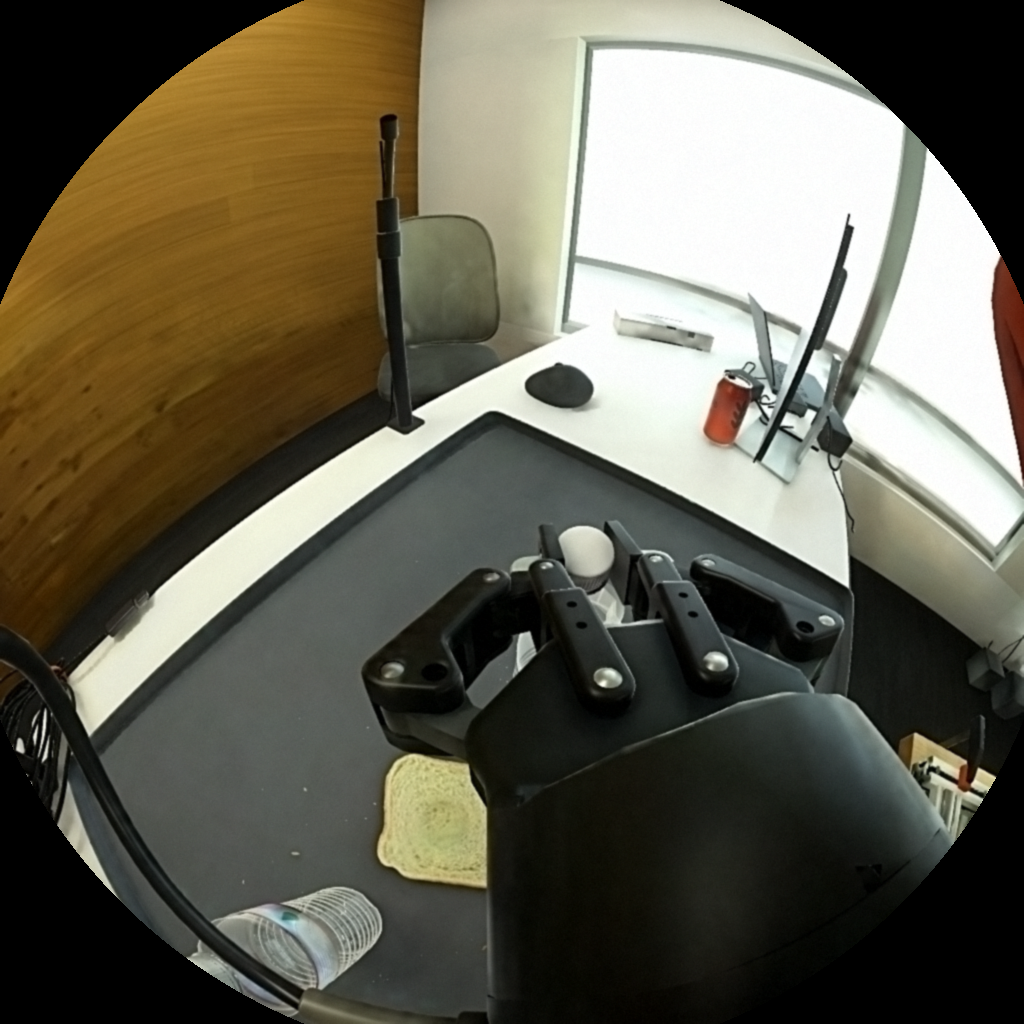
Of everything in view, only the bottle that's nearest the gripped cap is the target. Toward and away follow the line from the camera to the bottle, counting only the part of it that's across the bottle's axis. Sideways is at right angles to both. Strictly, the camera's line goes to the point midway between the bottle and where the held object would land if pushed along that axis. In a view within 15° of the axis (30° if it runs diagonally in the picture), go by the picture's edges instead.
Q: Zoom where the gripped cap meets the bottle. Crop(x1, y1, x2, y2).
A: crop(500, 520, 640, 660)
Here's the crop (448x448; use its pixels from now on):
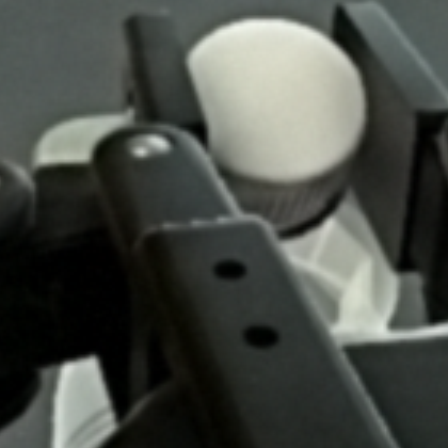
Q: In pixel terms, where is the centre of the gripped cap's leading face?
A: (255, 156)
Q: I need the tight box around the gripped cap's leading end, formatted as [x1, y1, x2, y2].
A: [158, 74, 351, 245]
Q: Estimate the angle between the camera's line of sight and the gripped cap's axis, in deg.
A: 30
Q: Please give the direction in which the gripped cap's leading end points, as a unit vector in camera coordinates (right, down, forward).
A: [0.01, 0.60, 0.80]
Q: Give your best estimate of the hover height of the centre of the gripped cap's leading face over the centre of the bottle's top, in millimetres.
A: 4.9
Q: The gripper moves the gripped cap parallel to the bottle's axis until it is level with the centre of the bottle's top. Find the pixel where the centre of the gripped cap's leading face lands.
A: (249, 176)
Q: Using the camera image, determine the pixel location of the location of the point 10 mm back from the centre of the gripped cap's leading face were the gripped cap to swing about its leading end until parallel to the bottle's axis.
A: (269, 113)
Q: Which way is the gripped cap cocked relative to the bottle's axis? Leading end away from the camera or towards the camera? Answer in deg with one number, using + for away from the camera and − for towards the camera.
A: 8
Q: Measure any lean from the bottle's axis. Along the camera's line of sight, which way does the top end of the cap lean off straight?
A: Toward the camera
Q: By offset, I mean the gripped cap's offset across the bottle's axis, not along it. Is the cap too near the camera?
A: No
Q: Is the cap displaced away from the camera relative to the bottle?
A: Yes
